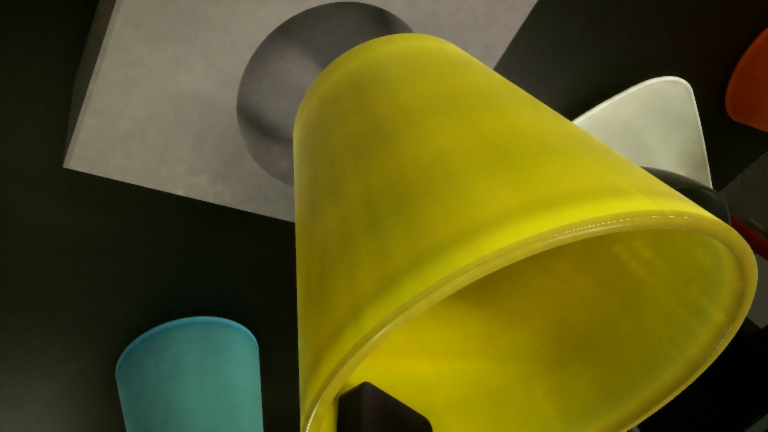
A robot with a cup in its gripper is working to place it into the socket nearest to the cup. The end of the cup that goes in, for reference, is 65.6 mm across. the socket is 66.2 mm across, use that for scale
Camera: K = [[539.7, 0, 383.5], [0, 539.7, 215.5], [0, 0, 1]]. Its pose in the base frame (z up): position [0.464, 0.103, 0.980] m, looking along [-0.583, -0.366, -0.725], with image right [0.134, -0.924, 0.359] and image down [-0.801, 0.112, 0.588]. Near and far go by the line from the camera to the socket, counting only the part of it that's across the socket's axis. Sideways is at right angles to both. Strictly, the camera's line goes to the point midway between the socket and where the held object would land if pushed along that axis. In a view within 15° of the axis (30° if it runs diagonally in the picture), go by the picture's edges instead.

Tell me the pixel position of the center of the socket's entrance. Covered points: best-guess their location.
[340, 106]
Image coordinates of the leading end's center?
[392, 128]
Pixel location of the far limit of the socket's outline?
[387, 168]
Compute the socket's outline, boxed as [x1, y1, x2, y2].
[237, 2, 432, 191]
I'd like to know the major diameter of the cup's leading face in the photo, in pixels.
202 px
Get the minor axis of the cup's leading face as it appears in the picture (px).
163 px
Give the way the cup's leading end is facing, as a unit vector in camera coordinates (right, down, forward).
[-0.28, -0.65, 0.71]
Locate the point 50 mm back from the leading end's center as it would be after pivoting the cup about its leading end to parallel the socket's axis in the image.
[482, 242]
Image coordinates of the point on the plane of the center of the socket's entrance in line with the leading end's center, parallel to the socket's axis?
[353, 79]
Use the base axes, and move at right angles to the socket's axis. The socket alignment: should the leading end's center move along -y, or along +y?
+y
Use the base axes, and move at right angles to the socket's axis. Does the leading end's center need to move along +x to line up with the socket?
No
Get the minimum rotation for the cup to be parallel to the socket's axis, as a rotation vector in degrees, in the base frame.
[4, 4, 0]
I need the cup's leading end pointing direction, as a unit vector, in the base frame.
[0.07, -0.08, -0.99]
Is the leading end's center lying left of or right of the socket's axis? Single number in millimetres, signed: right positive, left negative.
9
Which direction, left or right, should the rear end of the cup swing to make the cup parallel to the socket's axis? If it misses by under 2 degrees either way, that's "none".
Right
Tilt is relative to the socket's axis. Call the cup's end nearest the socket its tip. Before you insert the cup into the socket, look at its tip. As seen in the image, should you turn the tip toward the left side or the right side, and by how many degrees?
The left side, 6 degrees
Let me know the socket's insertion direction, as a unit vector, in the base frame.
[0.00, 0.00, -1.00]
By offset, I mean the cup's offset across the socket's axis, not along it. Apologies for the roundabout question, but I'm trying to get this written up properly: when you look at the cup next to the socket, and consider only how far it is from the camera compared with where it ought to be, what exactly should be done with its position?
Move it farther from the camera
